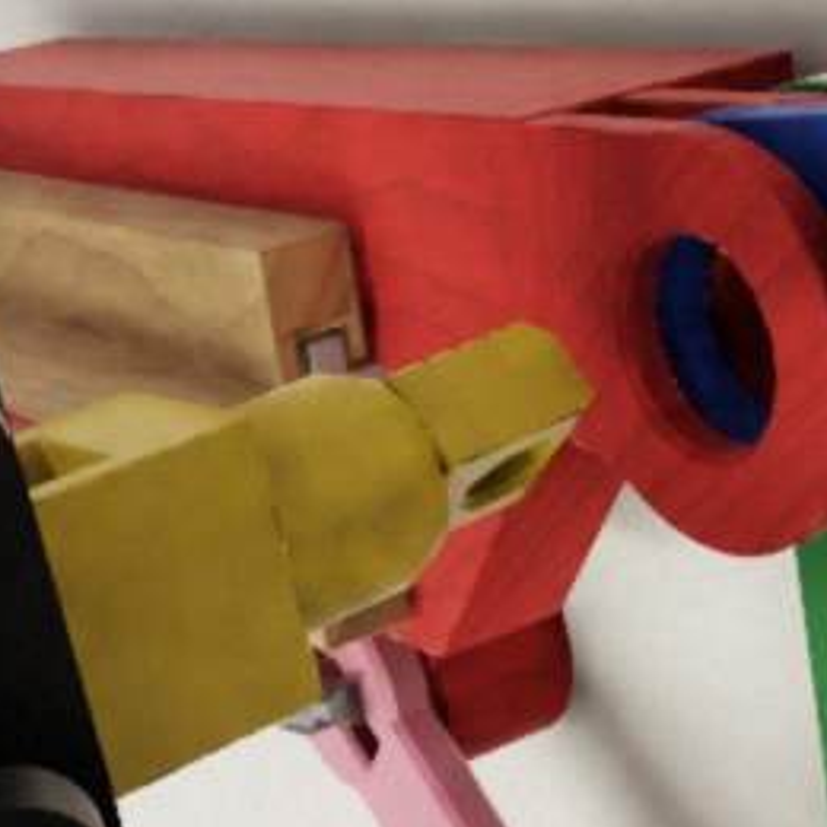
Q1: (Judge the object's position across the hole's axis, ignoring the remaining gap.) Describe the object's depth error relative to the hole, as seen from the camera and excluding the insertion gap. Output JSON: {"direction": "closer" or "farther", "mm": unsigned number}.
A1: {"direction": "farther", "mm": 7.2}
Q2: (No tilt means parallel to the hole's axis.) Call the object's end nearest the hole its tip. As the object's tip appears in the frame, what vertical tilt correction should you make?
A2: Tip tilted down
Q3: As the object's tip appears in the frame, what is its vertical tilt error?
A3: Tip tilted up
